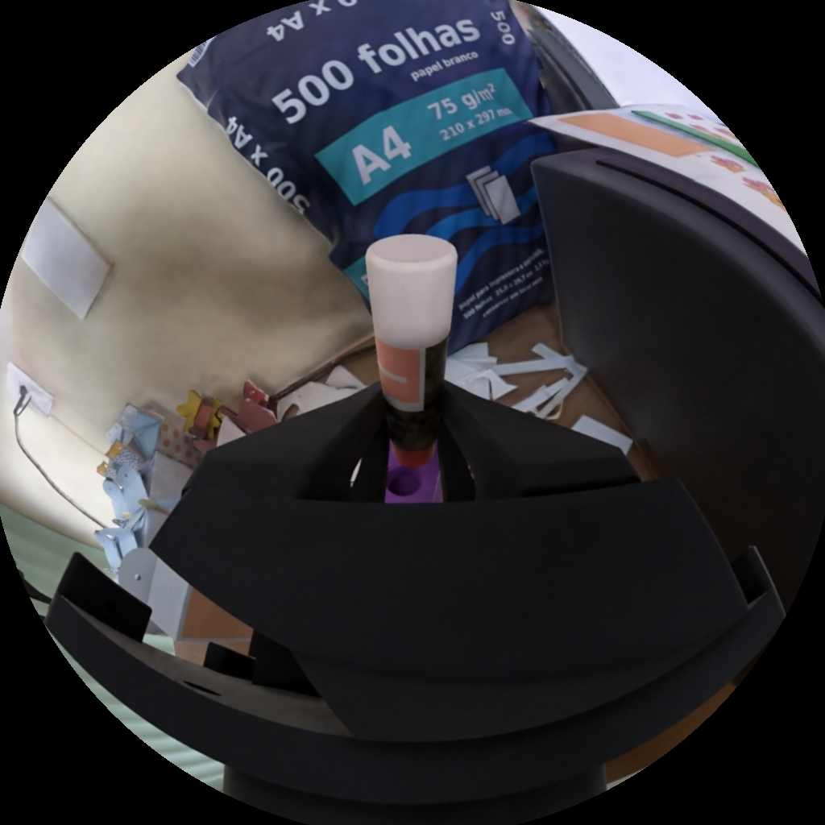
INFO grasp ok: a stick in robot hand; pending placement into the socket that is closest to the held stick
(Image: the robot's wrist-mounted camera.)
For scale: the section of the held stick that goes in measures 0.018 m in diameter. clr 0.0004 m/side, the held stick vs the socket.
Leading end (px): (413,449)
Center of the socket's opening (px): (403,477)
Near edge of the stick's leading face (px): (415,468)
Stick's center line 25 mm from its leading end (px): (413,414)
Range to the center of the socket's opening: 14.5 cm
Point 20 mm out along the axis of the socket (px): (400,462)
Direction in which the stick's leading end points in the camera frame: [0.01, 0.58, 0.81]
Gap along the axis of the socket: 28 mm
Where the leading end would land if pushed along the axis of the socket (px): (414,473)
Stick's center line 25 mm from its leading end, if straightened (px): (412,418)

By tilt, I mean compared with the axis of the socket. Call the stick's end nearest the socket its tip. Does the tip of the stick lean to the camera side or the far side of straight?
It leans to the camera side, by 3.8°.

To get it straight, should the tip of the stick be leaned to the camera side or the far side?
Lean it 3.8° to the far side.

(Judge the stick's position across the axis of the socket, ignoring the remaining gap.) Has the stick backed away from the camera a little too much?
Yes

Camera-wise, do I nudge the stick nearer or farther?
nearer
